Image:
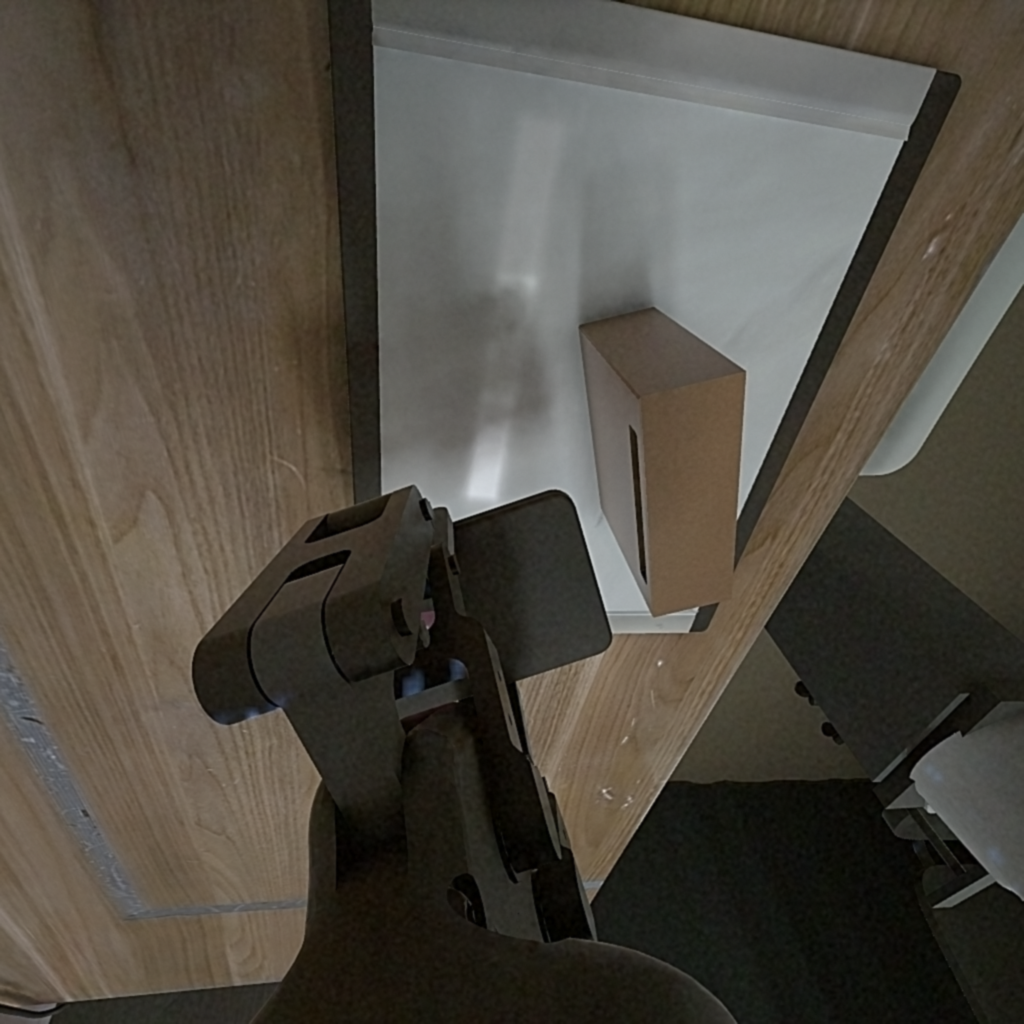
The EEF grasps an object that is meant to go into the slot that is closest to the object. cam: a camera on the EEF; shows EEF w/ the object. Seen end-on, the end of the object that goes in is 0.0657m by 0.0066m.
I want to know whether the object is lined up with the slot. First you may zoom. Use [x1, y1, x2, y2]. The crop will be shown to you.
[350, 330, 770, 750]
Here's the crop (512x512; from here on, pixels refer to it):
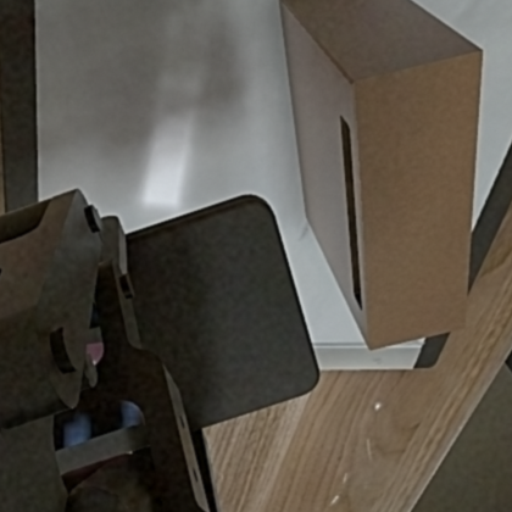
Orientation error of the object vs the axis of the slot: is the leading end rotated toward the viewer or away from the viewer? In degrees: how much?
toward, 1°
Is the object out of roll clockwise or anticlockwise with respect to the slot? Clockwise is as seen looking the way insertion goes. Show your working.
Across its leading end, its midline runs from [269, 198] to [321, 375]
Matched to the slot, that would run from [275, 209] to [314, 361]
So it's rolled about 12° anticlockwise
Answer: anticlockwise
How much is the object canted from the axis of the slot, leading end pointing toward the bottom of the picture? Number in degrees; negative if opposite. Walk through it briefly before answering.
Leading end at [297, 292]
30 mm back along its center line: [196, 327]
If it were straight, that would be at [193, 317]
The difference has a component of 9.8 px toward the bottom of the picture
At about 3.58 px/mm, that's 9.8 / 3.58 = 2.7 mm
Its back end leans asin(2.7 / 30) = 5° that way, so its leading end points toward the top of the picture
Answer: -5
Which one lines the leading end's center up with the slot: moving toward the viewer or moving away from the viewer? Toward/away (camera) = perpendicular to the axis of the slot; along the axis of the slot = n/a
away
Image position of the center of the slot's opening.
[352, 221]
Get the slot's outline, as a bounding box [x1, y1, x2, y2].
[339, 113, 362, 312]
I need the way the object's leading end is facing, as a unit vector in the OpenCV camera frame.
[0.95, -0.32, -0.02]
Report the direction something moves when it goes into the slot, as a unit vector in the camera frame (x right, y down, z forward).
[0.97, -0.23, -0.01]
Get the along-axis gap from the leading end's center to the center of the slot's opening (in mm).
21.5 mm
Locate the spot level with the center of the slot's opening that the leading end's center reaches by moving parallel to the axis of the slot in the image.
[371, 275]
